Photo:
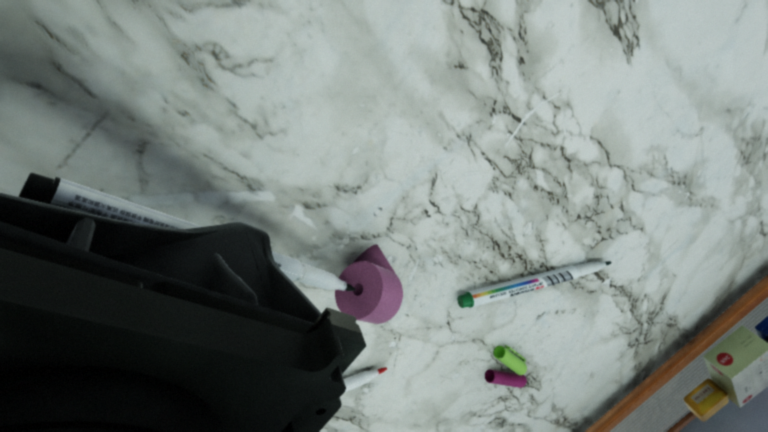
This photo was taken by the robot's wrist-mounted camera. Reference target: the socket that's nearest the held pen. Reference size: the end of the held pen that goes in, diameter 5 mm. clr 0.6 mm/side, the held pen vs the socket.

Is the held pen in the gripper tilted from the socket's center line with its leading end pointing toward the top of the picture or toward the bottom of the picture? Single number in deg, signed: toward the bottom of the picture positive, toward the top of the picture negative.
1
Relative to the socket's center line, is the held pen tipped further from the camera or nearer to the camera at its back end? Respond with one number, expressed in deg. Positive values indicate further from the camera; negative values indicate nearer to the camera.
14
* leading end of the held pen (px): (354, 289)
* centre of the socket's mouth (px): (358, 289)
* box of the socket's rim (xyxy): [353, 283, 363, 295]
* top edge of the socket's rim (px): (359, 283)
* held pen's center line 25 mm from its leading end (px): (314, 277)
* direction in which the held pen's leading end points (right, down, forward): [0.70, 0.34, 0.63]
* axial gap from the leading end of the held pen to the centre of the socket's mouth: 3 mm
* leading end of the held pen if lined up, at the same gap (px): (355, 288)
